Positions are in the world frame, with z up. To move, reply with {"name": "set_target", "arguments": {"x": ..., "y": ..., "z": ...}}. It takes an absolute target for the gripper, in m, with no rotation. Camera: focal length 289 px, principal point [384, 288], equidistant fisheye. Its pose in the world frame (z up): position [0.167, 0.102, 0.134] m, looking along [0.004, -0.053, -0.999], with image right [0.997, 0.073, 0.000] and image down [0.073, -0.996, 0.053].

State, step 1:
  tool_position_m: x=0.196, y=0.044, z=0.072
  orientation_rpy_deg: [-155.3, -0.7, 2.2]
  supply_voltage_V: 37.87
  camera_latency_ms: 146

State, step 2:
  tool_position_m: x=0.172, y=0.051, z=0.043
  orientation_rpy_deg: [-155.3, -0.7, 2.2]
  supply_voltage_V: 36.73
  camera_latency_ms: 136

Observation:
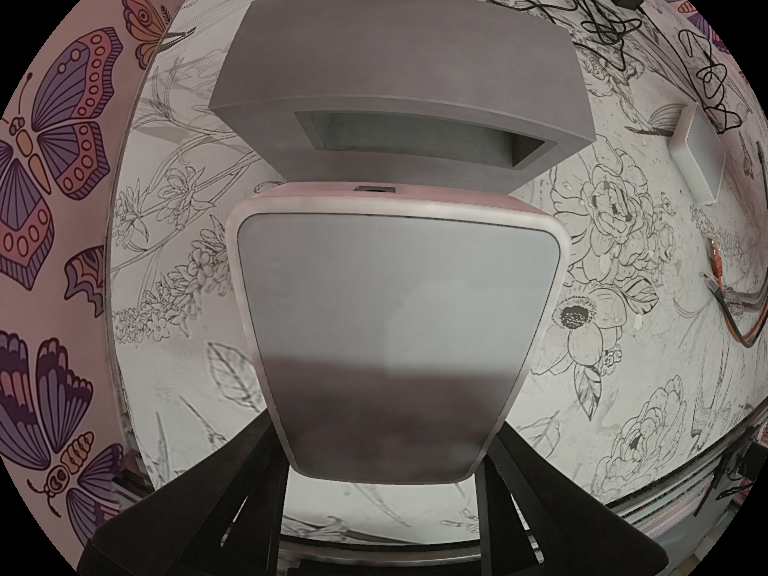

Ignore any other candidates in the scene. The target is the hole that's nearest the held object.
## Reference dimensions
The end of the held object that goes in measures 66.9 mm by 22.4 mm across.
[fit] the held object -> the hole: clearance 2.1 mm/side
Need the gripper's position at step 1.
x=0.196, y=0.044, z=0.072

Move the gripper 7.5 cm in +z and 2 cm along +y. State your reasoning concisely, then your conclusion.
Now at x=0.172, y=0.051, z=0.043
Move by x=0.000, y=0.020, z=0.075
x: 0.172 + 0.000 = 0.172
y: 0.051 + 0.020 = 0.071
z: 0.043 + 0.075 = 0.118
=> {"name": "set_target", "arguments": {"x": 0.172, "y": 0.071, "z": 0.118}}

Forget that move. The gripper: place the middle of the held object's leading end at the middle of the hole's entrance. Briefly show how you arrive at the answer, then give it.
Now at x=0.172, y=0.051, z=0.043
Move by x=0.008, y=0.028, z=-0.031
x: 0.172 + 0.008 = 0.180
y: 0.051 + 0.028 = 0.079
z: 0.043 - 0.031 = 0.012
=> {"name": "set_target", "arguments": {"x": 0.180, "y": 0.079, "z": 0.012}}
